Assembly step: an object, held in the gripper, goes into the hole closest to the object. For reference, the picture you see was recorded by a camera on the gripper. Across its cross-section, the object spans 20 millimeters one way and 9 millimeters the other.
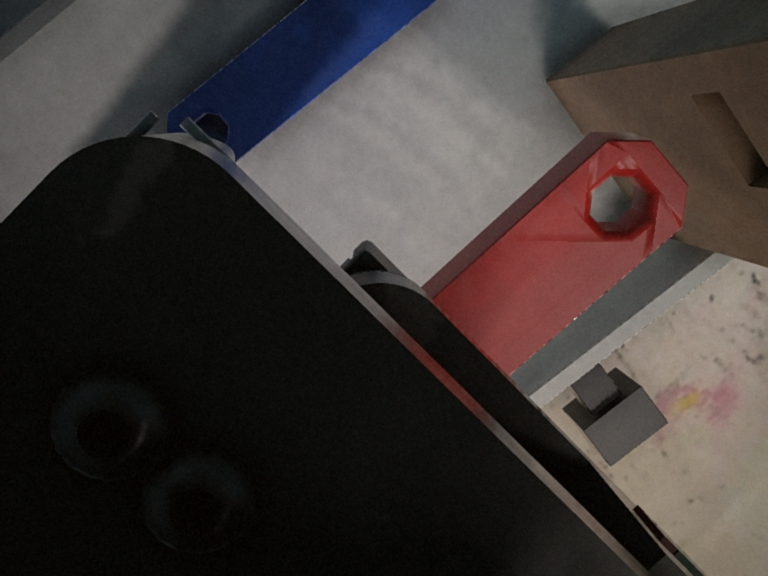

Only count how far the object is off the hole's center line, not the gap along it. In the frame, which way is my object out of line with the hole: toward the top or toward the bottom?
top

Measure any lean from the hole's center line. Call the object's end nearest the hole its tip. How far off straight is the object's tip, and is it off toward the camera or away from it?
9°, toward the camera

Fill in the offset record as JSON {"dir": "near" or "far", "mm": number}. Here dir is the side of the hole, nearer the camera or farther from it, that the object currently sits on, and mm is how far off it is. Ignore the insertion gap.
{"dir": "near", "mm": 15.3}

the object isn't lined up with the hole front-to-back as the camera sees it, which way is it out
forward, toward the camera

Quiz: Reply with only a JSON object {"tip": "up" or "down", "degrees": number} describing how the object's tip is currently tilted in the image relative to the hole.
{"tip": "up", "degrees": 3}

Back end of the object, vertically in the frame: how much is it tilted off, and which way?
3°, down
